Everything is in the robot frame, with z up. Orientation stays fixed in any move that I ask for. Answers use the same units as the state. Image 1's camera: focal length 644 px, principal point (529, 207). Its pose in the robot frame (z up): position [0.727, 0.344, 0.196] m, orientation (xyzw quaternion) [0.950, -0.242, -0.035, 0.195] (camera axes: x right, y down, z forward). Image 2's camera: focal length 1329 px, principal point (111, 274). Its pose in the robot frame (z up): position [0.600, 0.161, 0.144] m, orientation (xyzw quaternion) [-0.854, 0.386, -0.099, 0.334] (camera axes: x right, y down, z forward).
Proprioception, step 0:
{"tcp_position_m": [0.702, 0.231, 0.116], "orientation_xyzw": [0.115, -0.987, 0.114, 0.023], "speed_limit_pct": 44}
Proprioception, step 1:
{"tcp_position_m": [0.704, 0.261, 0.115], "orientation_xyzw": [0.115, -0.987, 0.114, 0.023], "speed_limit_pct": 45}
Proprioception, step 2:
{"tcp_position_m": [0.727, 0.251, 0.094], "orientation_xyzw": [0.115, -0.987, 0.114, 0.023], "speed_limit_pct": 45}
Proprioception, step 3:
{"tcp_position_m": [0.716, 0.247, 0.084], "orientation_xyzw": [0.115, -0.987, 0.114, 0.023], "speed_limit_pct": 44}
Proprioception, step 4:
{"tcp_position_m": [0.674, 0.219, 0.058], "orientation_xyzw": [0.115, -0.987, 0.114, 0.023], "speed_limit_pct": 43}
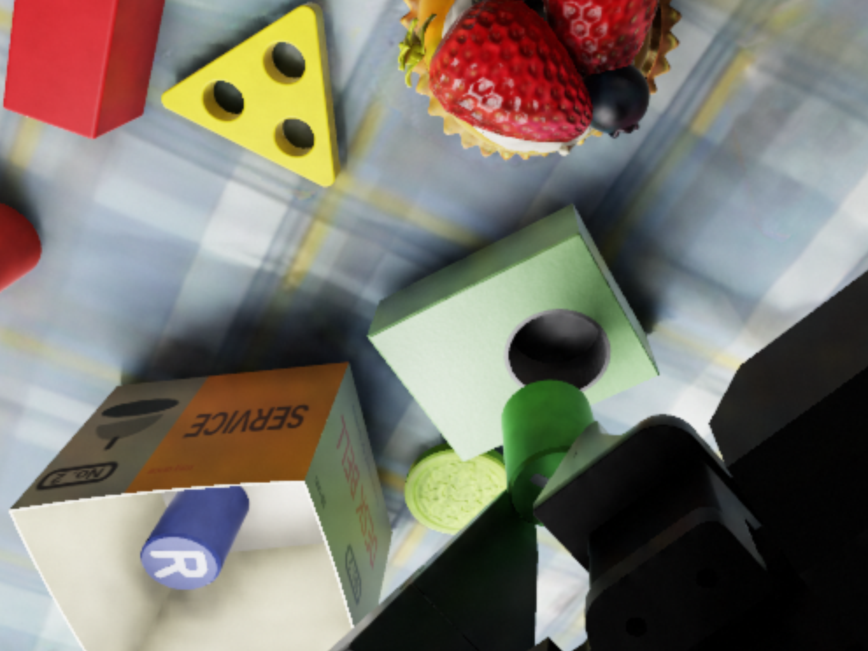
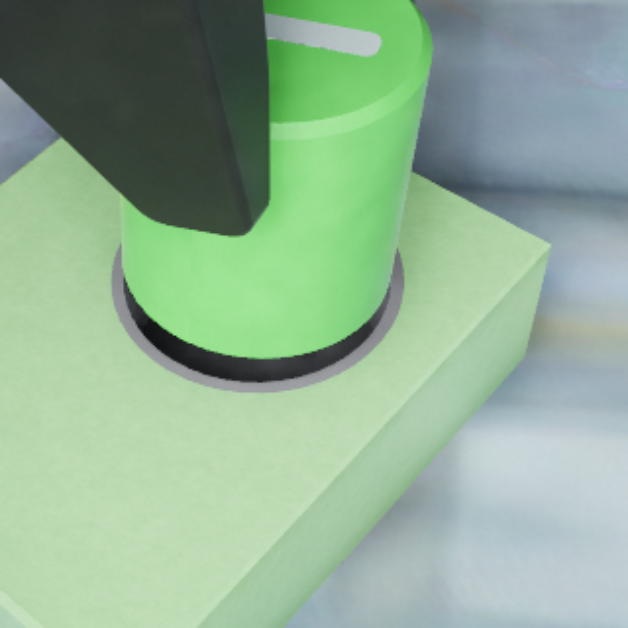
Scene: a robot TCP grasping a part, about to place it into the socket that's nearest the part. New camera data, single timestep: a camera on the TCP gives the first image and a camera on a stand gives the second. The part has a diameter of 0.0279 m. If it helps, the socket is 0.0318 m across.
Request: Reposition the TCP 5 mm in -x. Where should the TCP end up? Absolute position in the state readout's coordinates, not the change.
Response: [0.669, 0.219, 0.058]

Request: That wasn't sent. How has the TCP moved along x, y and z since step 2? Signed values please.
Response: [-0.053, -0.032, -0.036]
